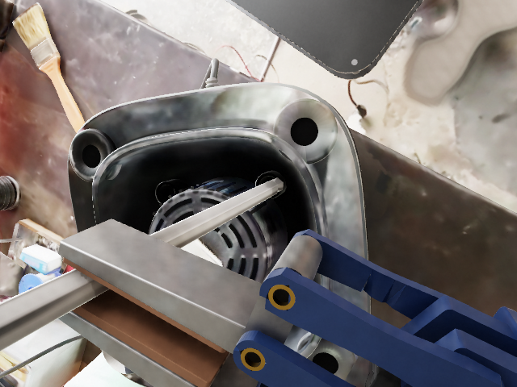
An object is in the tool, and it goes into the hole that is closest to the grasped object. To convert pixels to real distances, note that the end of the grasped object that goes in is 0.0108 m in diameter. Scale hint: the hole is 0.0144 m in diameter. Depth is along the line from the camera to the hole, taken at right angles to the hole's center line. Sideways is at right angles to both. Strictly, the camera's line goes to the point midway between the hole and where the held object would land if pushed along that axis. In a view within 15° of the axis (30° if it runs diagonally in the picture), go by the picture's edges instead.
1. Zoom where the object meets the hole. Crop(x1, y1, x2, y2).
crop(220, 140, 320, 240)
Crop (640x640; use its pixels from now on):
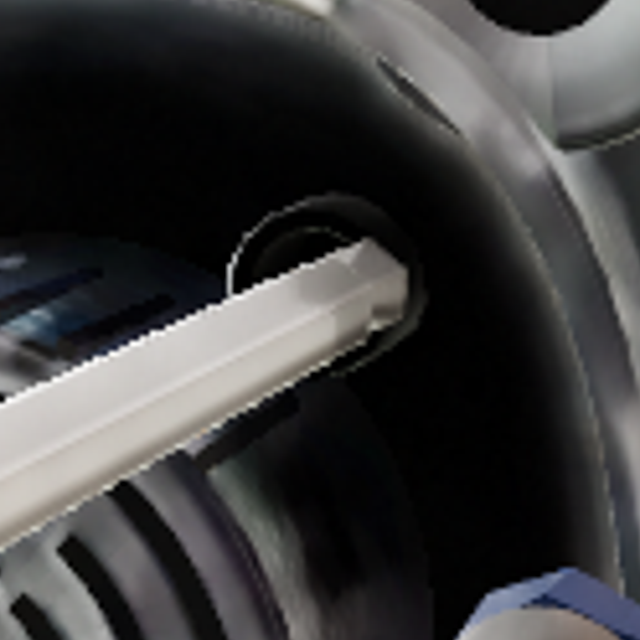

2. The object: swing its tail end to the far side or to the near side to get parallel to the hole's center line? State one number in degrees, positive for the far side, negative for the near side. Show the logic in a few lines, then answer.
If it were straight, the object would be seen about 15° from end-on
It's seen about 22° from end-on
Its tail end leans 22 - 15 = 7° to the far side, so its leading end points to the near side
Answer: -7

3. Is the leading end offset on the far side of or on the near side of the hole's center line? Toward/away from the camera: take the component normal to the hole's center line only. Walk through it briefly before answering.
Leading end at (376, 281), hole at (310, 294)
Gap along the axis ≈ 1.7 mm
Pushed straight in, it lands at (380, 279)
Its miss has a component of 68.8 px to the near side
Scale that way ≈ 8.5 px/mm
Offset = 68.8 / 8.5 = 8.1 mm
Answer: near side

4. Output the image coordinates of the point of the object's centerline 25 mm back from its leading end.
(296, 321)

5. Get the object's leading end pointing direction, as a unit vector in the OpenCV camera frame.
[0.38, -0.19, 0.91]

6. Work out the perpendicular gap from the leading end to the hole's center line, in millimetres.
8.4
